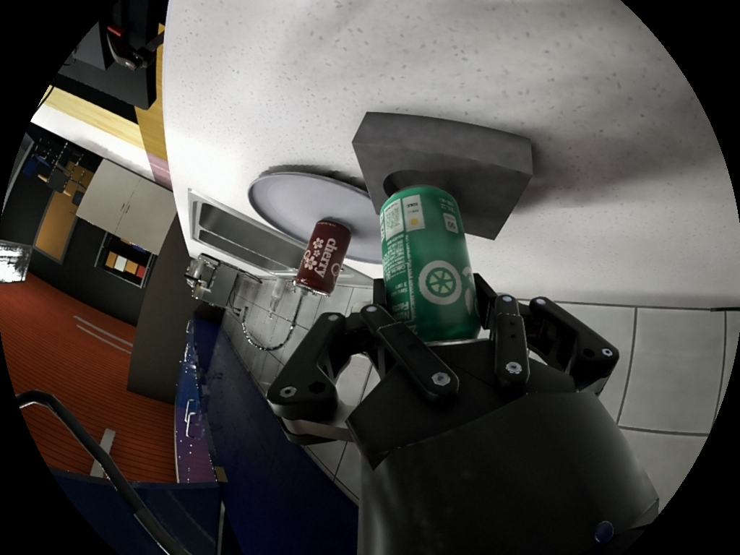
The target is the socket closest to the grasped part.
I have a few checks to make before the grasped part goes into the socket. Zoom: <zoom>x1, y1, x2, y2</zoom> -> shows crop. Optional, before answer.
<zoom>270, 100, 530, 360</zoom>
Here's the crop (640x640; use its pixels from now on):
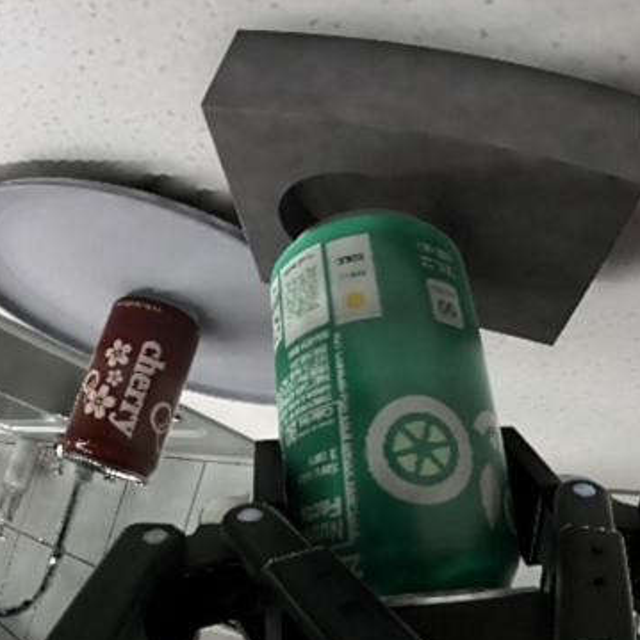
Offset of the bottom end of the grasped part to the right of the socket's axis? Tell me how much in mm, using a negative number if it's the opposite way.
0.5
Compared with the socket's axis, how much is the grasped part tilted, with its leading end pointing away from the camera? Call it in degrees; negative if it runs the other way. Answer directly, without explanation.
9
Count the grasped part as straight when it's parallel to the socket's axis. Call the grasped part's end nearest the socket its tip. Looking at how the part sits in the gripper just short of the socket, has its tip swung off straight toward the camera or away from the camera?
Its tip has swung 9° away from the camera.
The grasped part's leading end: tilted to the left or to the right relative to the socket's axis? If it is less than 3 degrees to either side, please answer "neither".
Left
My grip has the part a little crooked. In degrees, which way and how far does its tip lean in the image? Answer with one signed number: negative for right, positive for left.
18°
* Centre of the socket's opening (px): (369, 233)
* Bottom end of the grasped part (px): (364, 258)
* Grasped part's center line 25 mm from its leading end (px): (374, 328)
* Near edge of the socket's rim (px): (383, 177)
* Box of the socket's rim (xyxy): [278, 172, 462, 282]
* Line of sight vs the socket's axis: 57 degrees
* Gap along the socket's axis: 9.5 mm
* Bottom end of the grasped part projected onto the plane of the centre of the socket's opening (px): (370, 232)
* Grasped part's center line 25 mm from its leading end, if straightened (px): (345, 330)
